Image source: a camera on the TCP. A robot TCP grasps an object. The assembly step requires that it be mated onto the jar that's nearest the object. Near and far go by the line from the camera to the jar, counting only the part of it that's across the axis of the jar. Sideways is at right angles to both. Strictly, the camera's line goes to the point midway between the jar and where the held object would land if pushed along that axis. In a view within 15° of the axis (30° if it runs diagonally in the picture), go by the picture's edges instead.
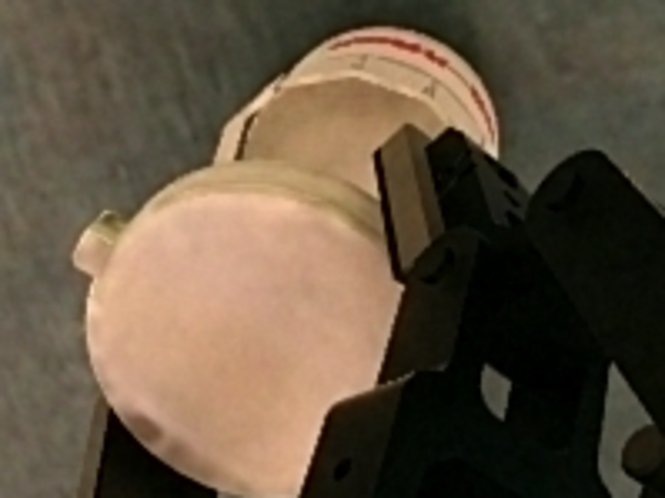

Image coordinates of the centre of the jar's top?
(346, 210)

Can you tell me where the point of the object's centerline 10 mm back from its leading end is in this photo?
(261, 345)

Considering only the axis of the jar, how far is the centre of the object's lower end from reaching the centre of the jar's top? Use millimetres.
27.5 mm

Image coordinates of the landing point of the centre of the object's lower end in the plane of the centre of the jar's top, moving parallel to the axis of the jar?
(311, 250)

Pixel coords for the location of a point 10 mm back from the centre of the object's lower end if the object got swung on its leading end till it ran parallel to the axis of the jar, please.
(259, 346)

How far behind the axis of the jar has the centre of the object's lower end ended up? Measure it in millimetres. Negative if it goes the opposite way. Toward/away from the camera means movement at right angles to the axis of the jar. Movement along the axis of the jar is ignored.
10.0

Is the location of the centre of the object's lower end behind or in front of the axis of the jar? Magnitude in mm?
behind, 10.0 mm
